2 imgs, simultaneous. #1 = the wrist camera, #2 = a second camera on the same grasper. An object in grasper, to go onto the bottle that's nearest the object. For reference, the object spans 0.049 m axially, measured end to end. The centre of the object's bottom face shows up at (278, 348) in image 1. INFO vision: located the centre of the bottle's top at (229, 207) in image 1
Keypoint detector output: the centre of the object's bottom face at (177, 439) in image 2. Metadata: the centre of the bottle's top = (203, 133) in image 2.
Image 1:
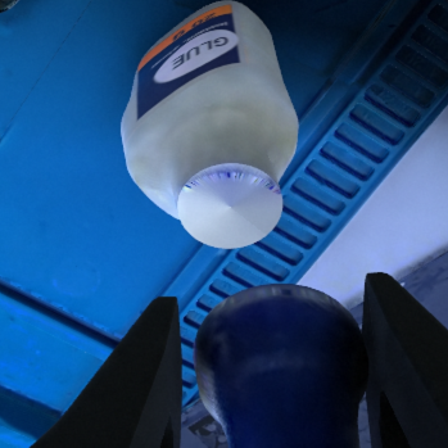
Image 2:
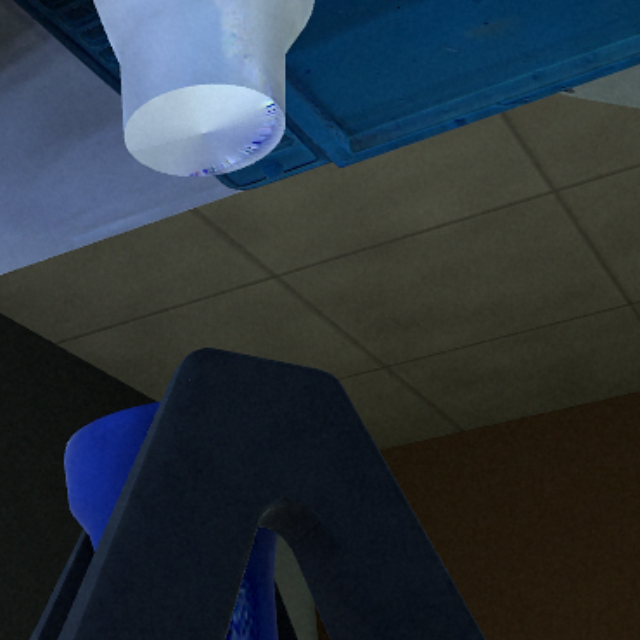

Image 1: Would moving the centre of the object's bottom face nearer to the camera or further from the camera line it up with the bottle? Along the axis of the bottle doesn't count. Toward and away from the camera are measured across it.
nearer
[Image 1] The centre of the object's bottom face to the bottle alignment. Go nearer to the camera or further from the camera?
nearer
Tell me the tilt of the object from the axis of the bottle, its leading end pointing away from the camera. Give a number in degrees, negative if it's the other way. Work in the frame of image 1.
3
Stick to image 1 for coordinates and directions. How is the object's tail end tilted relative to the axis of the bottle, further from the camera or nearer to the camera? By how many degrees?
3 deg nearer
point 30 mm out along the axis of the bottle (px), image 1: (240, 323)
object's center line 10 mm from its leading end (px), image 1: (286, 400)
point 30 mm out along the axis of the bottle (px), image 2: (220, 397)
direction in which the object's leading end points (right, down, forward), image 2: [-0.09, -0.90, 0.44]
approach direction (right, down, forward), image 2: [-0.04, -0.89, 0.45]
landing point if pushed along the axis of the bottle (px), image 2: (164, 153)
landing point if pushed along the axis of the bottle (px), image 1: (258, 218)
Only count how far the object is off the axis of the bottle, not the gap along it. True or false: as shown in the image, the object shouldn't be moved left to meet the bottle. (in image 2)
True
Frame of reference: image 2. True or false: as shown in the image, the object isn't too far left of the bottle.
False
